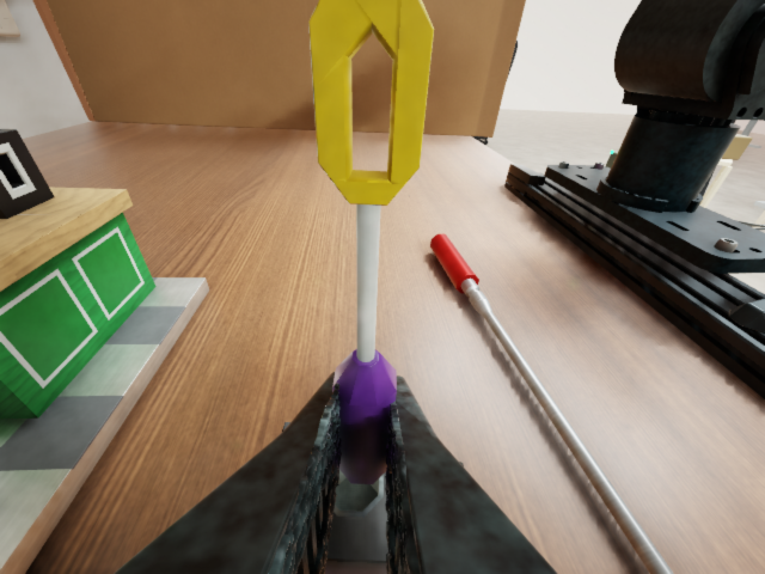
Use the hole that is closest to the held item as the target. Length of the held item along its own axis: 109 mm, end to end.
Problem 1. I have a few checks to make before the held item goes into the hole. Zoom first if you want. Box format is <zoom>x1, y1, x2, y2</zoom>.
<zoom>280, 340, 490, 550</zoom>
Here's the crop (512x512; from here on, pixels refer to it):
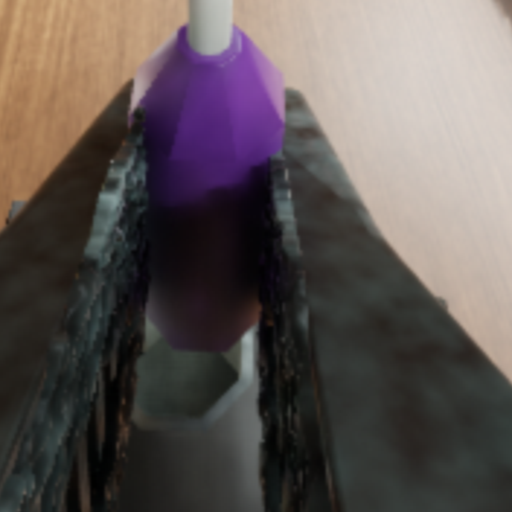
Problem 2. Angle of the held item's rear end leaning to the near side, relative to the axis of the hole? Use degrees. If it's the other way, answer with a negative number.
-1
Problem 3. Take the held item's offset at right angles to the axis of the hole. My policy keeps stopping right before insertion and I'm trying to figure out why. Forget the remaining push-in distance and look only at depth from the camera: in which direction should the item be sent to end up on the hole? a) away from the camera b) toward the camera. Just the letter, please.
b
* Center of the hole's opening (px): (179, 345)
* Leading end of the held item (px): (204, 295)
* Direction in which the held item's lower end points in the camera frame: [-0.04, 0.83, 0.56]
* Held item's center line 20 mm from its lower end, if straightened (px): (206, 206)
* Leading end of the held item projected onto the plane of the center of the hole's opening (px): (203, 330)
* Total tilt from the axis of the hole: 1°
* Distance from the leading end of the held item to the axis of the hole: 3.6 mm
